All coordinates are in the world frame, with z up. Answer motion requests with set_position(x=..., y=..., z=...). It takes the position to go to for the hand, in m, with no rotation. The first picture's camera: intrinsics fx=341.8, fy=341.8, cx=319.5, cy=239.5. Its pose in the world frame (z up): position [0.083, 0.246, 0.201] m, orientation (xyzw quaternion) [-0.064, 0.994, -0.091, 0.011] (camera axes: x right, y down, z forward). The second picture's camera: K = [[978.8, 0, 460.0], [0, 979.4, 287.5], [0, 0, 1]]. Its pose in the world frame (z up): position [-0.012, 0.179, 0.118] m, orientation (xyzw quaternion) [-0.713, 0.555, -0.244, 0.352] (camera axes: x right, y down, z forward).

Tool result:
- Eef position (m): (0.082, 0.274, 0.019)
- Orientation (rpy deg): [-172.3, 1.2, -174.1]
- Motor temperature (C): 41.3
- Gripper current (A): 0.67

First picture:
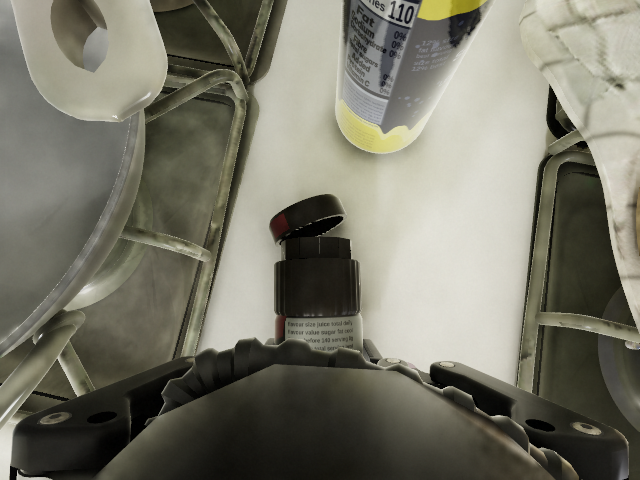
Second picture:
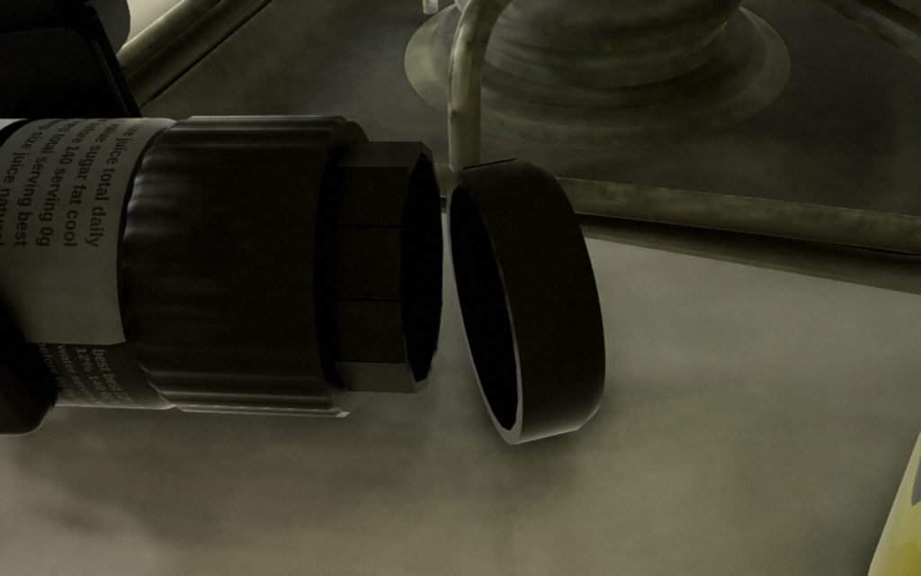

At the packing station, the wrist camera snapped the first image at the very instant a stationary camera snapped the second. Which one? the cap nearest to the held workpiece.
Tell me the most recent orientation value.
[-172.3, 1.2, -174.1]
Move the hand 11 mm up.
set_position(x=0.082, y=0.274, z=0.030)
